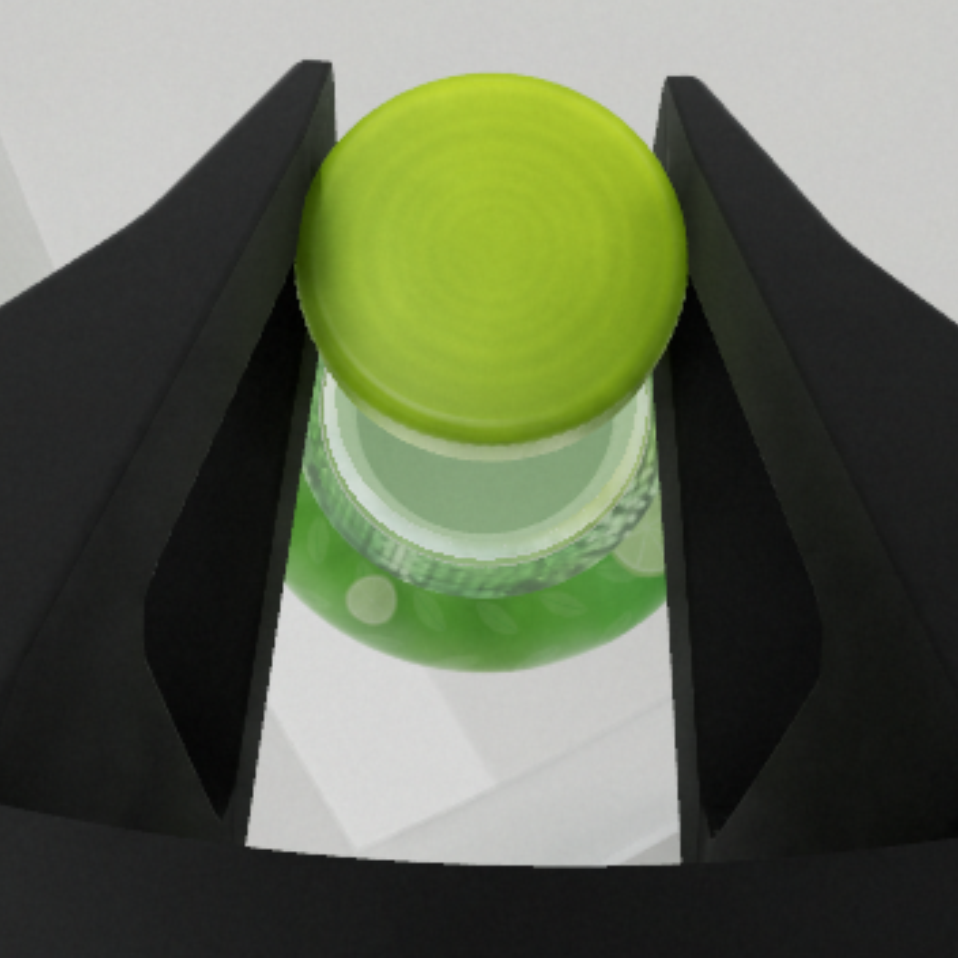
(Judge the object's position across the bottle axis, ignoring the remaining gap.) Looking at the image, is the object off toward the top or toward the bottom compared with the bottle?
It's off toward the top of the image.
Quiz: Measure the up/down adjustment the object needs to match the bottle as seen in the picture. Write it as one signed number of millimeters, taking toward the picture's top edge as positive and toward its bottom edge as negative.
-9 mm
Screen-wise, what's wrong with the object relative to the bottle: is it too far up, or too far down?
It's too far up on the screen.
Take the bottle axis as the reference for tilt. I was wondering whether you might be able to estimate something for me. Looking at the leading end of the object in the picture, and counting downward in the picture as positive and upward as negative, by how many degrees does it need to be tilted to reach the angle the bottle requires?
-3°
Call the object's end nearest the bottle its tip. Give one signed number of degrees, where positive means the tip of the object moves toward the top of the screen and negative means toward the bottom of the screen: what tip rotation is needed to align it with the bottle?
3
